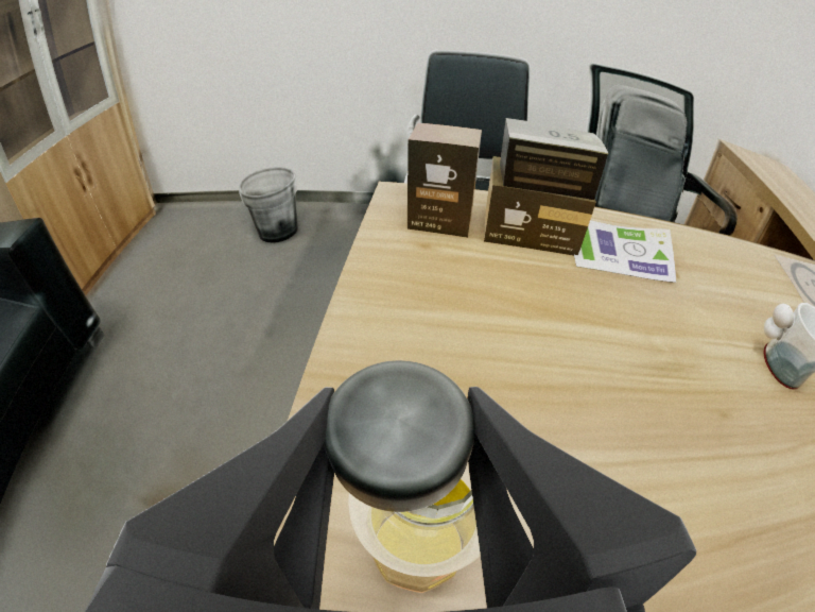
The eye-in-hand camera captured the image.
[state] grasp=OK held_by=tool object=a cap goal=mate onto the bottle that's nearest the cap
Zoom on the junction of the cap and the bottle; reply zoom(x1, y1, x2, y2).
zoom(230, 292, 550, 612)
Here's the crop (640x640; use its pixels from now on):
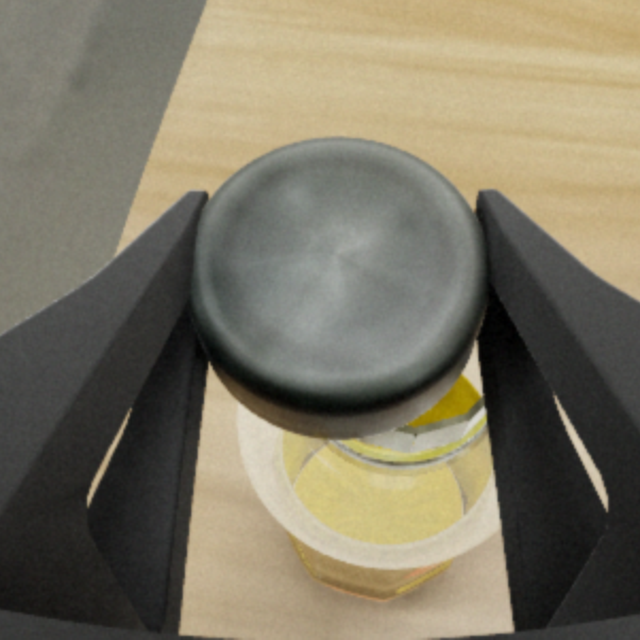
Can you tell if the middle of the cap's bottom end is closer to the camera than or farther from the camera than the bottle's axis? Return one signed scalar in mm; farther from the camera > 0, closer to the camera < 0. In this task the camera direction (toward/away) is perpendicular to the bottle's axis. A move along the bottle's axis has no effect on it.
-3.8
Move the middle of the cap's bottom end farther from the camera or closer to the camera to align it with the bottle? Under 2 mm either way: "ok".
farther
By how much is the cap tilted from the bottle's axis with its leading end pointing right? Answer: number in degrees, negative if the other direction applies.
0
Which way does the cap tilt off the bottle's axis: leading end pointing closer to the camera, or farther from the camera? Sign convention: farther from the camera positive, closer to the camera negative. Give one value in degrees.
+1
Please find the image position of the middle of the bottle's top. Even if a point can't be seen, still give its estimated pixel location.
(413, 335)
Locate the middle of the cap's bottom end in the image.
(338, 306)
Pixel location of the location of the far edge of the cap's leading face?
(352, 188)
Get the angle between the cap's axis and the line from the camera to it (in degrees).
23°
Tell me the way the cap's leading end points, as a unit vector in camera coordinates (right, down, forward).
[0.00, 0.68, 0.73]
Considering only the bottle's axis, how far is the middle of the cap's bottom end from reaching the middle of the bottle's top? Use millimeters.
19.1 mm
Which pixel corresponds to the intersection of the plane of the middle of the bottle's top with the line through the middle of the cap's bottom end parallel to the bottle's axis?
(339, 349)
